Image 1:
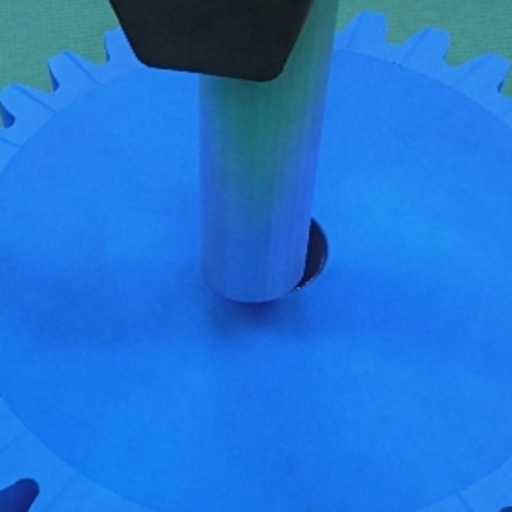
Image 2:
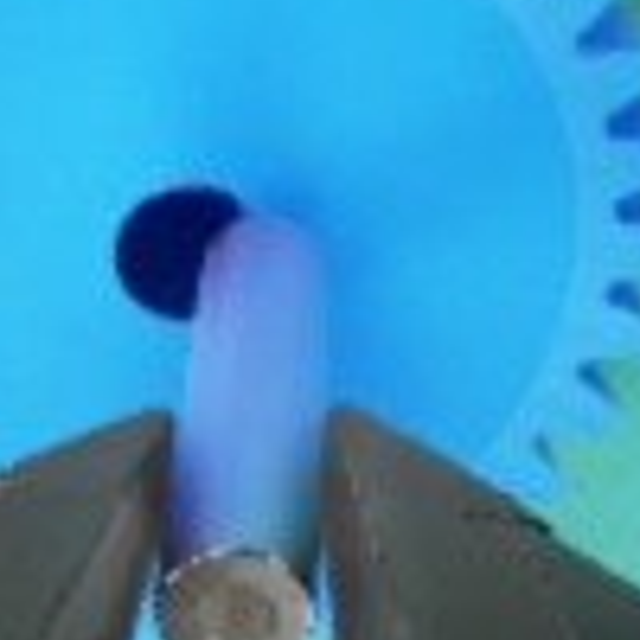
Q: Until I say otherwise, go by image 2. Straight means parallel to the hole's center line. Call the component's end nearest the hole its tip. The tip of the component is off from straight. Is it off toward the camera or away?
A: toward
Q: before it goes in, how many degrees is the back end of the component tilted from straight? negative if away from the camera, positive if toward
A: -2°
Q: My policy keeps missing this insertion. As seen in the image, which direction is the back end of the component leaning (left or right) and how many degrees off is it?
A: Left, 8 degrees
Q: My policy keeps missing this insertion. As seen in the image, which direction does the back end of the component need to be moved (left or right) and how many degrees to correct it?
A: Right, 8 degrees
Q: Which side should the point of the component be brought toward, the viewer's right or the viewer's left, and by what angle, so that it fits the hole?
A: The viewer's left, 8°
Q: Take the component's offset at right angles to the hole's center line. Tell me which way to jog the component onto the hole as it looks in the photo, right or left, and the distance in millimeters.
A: Left, 7.1 millimeters
